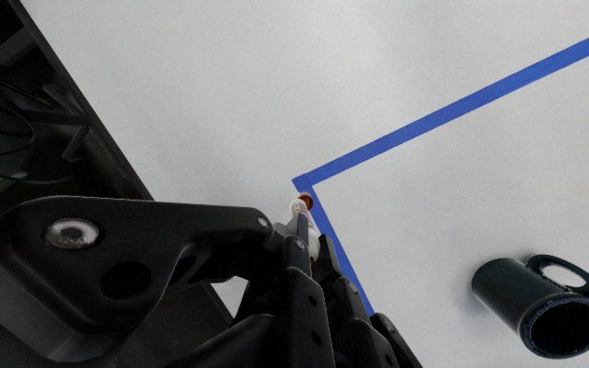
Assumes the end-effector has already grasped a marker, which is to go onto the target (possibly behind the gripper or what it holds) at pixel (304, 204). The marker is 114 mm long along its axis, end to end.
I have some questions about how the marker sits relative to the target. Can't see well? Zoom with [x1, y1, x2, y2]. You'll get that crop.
[230, 170, 330, 270]
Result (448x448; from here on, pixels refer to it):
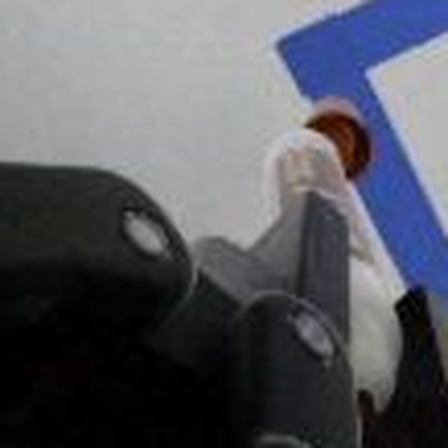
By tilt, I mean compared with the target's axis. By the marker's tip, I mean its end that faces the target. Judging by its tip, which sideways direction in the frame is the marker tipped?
Left
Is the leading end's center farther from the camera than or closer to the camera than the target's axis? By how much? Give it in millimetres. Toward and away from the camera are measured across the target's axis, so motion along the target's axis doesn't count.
farther, 0.6 mm
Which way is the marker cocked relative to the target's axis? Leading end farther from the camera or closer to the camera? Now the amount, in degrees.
farther, 5°
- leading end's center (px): [301, 166]
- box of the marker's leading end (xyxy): [263, 129, 338, 203]
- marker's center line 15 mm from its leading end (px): [304, 184]
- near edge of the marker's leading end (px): [302, 128]
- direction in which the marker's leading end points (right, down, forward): [-0.04, -0.14, 0.99]
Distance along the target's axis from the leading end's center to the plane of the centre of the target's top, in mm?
Hard to tell from this far: about 0 to 12 mm. A closer look would help.
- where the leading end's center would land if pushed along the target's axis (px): [302, 157]
